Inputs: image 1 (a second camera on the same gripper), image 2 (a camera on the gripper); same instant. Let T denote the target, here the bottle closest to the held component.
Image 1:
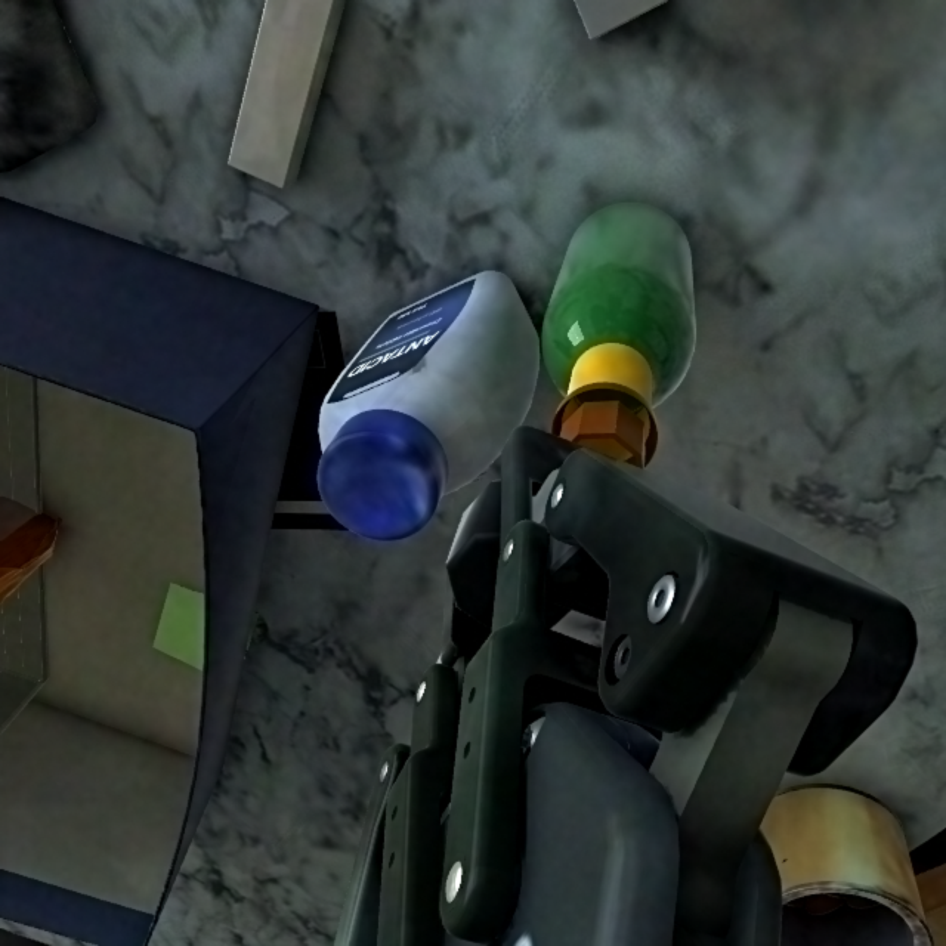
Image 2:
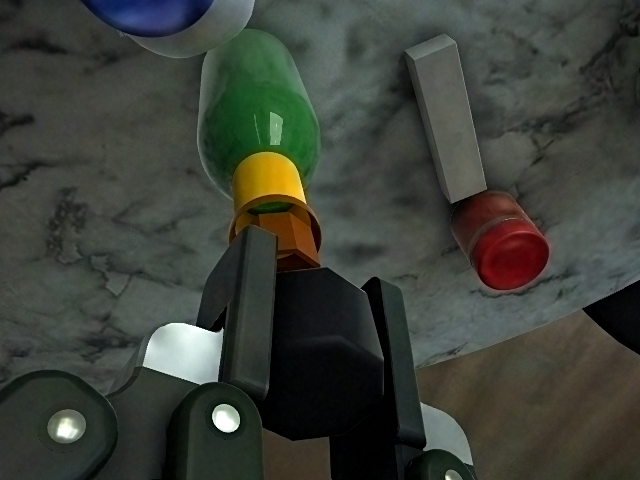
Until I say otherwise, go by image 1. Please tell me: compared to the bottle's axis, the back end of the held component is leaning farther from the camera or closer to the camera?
farther

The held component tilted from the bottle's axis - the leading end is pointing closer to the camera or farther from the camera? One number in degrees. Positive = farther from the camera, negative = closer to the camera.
-3.6

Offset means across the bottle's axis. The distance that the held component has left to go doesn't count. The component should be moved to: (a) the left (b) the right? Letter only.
b
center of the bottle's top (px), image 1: (599, 472)
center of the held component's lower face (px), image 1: (526, 525)
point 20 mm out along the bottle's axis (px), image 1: (592, 515)
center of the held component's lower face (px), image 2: (305, 314)
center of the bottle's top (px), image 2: (282, 281)
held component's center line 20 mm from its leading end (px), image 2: (313, 390)
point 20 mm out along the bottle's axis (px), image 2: (290, 335)
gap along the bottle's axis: 28.2 mm
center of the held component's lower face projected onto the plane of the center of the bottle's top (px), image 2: (290, 238)
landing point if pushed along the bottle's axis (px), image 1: (541, 463)

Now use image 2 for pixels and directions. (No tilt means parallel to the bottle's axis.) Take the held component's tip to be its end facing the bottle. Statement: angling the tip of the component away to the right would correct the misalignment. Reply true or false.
false

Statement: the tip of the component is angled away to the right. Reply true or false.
true
